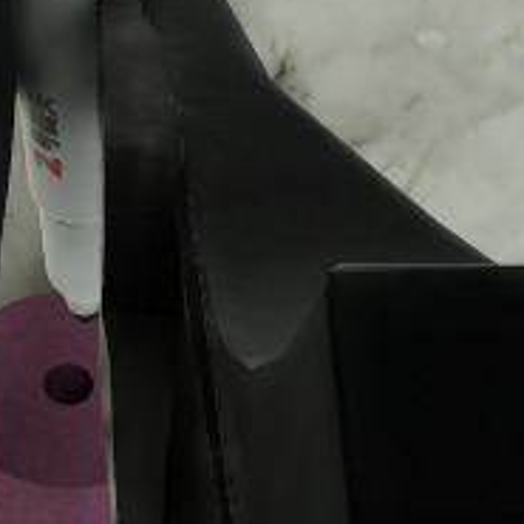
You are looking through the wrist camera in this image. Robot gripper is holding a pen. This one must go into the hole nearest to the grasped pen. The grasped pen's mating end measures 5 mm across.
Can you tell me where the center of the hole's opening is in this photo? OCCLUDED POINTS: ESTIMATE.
(68, 384)

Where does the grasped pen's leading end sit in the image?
(86, 321)

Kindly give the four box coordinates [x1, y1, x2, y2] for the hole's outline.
[43, 363, 93, 405]

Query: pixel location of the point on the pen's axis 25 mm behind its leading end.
(81, 227)

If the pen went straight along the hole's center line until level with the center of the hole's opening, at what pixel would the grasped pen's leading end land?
(73, 429)

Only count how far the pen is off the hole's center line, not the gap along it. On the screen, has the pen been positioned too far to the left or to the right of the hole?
It has been positioned too far to the right.

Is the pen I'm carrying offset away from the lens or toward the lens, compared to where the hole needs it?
It's offset toward the lens.

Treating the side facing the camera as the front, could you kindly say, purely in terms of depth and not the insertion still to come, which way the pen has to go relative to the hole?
Toward the back

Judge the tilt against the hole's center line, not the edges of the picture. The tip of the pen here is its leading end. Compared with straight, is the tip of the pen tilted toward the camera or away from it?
The tip is tilted 20° away from the camera.
